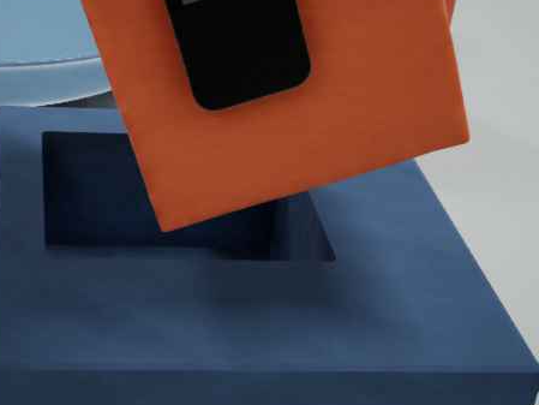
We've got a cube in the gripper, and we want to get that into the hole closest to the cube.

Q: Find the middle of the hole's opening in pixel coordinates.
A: (178, 191)

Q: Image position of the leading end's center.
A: (288, 126)

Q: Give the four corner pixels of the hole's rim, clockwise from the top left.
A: (41, 130), (285, 138), (337, 261), (45, 256)

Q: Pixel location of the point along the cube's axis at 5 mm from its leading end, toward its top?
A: (283, 105)

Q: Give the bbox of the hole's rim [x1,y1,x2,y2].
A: [41, 130, 337, 261]

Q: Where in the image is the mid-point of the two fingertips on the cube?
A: (232, 53)

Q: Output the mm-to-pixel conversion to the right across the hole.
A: 4.2

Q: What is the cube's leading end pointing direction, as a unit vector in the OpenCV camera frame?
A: [0.27, 0.83, 0.48]

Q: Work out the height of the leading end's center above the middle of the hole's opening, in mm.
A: 26.8

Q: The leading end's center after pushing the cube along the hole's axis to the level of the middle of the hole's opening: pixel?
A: (272, 233)

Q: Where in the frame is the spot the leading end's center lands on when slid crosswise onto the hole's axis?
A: (188, 87)

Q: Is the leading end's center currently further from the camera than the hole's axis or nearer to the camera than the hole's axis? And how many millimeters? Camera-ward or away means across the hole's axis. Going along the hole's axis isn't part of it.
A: 14.6 mm nearer

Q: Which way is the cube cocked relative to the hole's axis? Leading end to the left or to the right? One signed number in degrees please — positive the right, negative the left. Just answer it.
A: 20

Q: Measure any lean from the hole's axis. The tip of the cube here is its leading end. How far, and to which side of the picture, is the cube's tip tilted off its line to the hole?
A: 20° to the right

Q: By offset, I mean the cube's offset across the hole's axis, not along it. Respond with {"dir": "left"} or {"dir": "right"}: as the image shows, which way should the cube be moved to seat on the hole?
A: {"dir": "left"}

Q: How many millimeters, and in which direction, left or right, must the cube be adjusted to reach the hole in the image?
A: 22.7 mm, left

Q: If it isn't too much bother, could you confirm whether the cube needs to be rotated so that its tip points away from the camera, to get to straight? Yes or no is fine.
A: No

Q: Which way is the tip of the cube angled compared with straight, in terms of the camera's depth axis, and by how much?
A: Away from the camera, 3°

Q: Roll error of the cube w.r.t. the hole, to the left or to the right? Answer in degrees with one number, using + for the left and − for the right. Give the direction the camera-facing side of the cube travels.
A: 0
